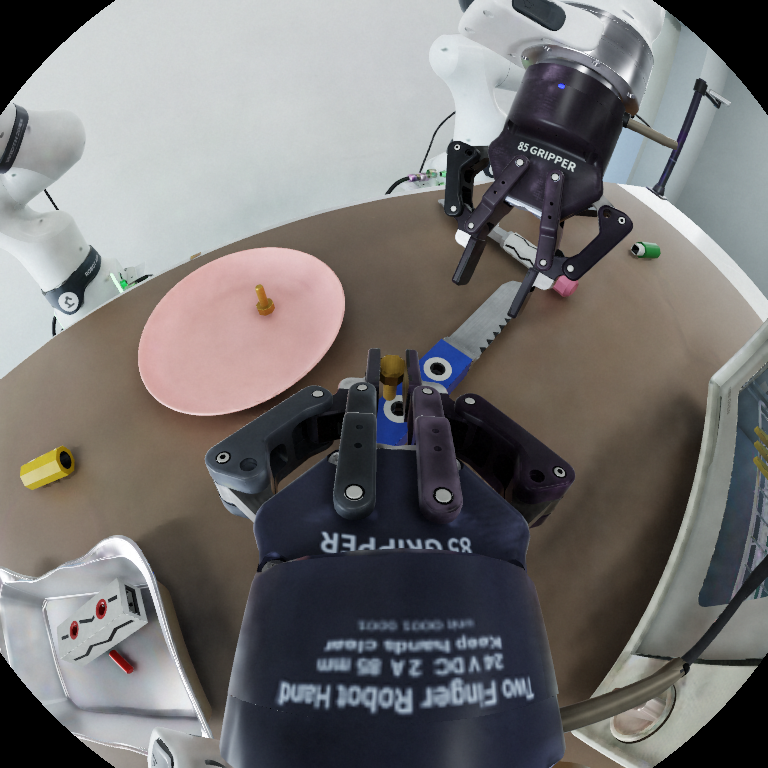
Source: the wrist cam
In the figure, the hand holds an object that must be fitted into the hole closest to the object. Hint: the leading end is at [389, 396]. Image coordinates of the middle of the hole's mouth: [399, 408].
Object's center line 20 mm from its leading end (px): [391, 376]
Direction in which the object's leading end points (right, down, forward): [-0.04, 0.61, 0.79]
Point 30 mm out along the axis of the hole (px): [402, 384]
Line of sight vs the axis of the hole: 28 deg
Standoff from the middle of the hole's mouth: 19 mm
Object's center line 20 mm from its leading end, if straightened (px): [390, 379]
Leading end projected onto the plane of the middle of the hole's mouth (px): [388, 411]

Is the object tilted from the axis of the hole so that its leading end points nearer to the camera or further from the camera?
Nearer

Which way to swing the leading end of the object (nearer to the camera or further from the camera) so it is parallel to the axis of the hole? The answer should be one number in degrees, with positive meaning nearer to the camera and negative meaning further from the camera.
-5

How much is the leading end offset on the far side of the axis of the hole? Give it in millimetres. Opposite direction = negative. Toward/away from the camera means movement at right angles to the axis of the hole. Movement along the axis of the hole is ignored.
-3

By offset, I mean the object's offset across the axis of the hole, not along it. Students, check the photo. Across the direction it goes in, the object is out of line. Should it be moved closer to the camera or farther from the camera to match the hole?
Farther
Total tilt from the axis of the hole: 5 deg
